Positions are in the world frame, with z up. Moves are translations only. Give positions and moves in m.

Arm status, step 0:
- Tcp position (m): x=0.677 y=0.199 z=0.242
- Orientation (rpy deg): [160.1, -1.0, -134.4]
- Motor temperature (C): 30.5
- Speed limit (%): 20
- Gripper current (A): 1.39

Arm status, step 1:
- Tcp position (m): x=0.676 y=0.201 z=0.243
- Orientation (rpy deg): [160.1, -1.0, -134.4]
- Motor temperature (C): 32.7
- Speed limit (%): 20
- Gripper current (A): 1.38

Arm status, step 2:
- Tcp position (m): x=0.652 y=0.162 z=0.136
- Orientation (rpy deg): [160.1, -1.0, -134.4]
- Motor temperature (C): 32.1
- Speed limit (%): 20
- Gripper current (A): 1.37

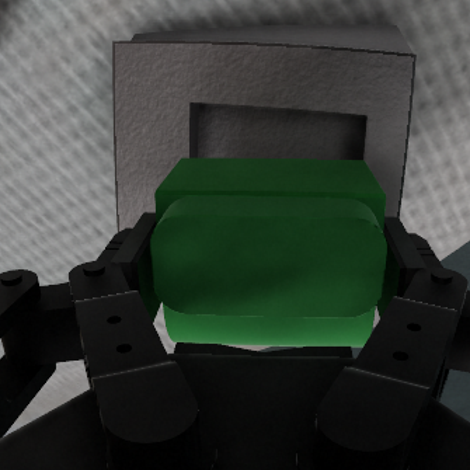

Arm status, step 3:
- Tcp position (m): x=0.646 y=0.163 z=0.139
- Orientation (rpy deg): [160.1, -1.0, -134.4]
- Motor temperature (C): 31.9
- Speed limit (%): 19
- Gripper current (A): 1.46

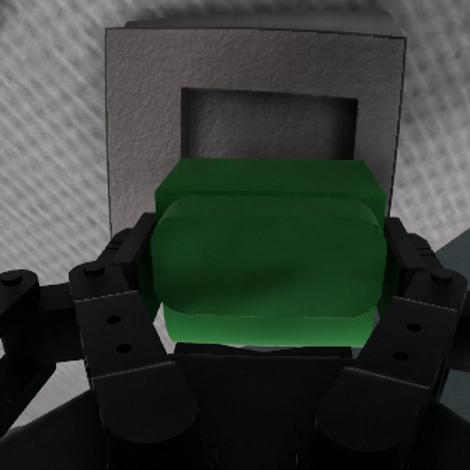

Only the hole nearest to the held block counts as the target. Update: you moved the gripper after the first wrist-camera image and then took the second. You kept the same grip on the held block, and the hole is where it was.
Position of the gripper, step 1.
x=0.676 y=0.201 z=0.243

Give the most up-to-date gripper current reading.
1.46 A

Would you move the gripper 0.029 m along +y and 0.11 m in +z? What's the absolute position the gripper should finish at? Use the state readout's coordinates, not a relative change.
x=0.646 y=0.192 z=0.249
